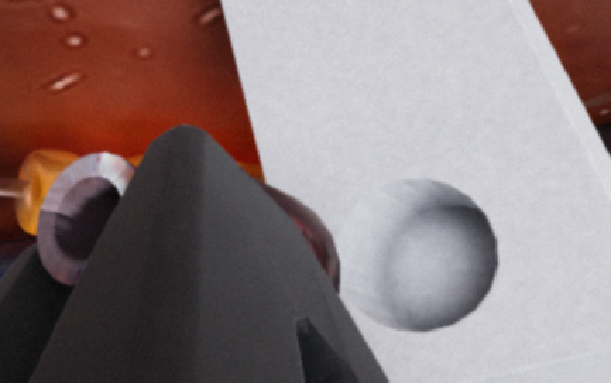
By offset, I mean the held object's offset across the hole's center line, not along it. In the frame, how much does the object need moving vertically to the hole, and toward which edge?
8.3 mm, toward the top edge
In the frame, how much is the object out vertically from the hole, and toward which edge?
8.3 mm, toward the bottom edge
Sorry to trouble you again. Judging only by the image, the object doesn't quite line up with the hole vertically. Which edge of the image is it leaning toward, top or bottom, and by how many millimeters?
Bottom, 8.3 mm
